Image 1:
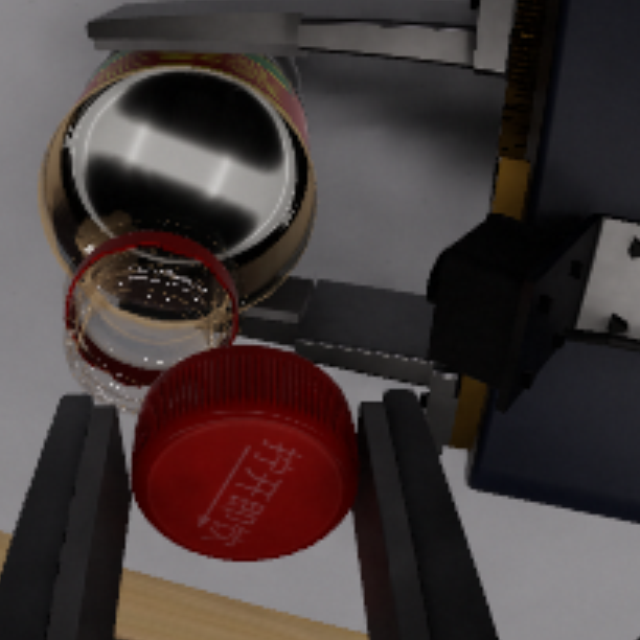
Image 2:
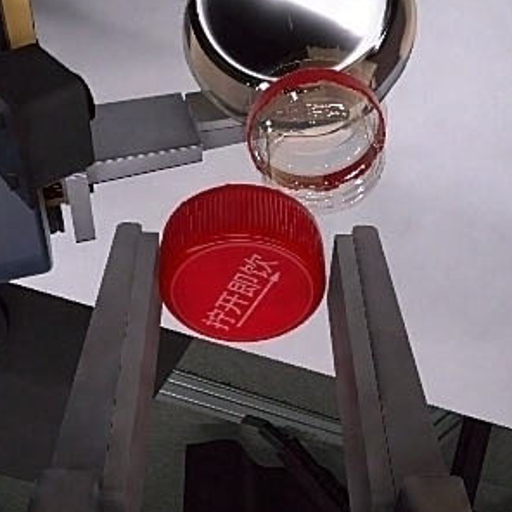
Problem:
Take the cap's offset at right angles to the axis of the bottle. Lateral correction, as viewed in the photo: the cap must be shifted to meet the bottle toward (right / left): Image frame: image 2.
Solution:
Right
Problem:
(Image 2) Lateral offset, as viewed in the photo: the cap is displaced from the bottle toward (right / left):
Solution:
Left
